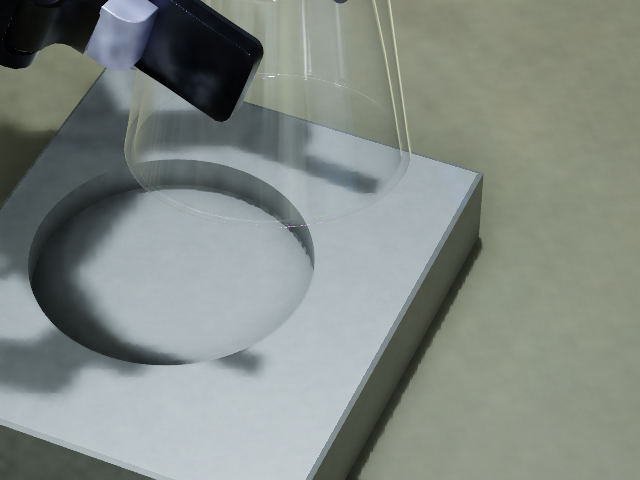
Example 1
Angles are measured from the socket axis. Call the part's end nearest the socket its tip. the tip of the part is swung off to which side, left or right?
left

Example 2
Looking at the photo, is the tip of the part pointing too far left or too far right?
It's pointing too far left.

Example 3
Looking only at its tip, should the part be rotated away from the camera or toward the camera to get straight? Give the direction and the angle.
Away from the camera, 11°

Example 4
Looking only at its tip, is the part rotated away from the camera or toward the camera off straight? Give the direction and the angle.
Toward the camera, 11°

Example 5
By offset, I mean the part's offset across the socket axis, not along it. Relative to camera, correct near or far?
Near

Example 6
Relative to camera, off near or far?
Far

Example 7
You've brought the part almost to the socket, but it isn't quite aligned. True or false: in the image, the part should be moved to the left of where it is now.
True
